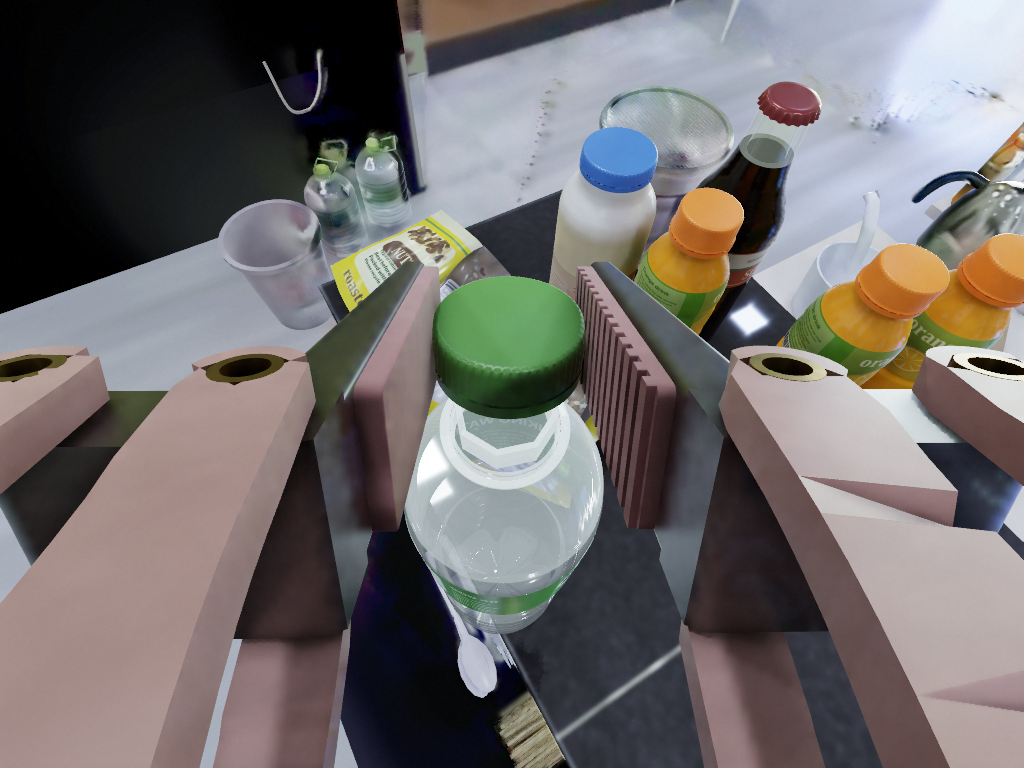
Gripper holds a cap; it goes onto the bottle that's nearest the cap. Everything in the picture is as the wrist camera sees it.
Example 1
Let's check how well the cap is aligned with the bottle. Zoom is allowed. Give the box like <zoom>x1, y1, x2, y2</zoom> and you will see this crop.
<zoom>360, 210, 660, 510</zoom>
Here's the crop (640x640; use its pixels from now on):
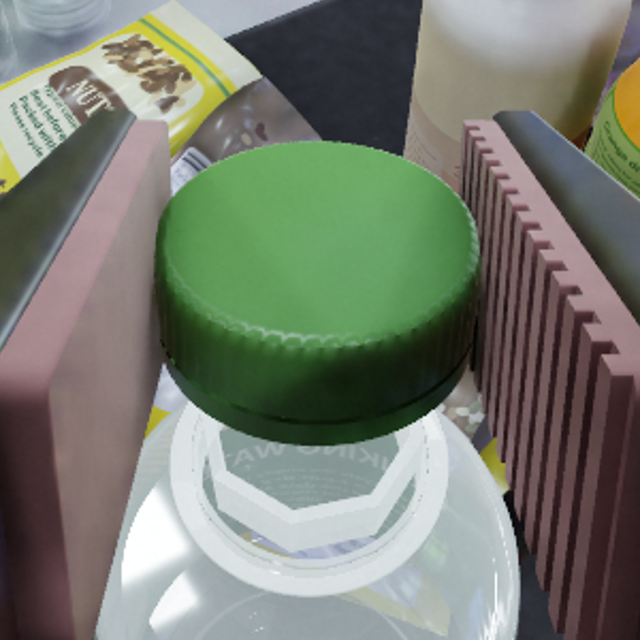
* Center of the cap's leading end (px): (316, 327)
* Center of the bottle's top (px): (311, 417)
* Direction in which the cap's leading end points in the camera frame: [-0.02, 0.70, 0.72]
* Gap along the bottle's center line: 14.9 mm
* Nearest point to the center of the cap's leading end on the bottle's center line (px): (313, 344)
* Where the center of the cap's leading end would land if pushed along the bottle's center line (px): (313, 401)

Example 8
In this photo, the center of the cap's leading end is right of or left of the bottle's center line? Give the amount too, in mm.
Right, 0.2 mm

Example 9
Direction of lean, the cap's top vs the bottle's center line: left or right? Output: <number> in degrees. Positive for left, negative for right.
1

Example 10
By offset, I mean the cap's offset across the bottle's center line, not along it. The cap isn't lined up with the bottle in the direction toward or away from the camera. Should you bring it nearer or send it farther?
Nearer

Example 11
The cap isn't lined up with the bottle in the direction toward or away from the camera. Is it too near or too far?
Too far

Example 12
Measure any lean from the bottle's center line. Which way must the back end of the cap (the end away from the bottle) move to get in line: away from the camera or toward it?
Toward it

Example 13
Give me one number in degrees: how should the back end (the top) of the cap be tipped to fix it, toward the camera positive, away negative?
+15°
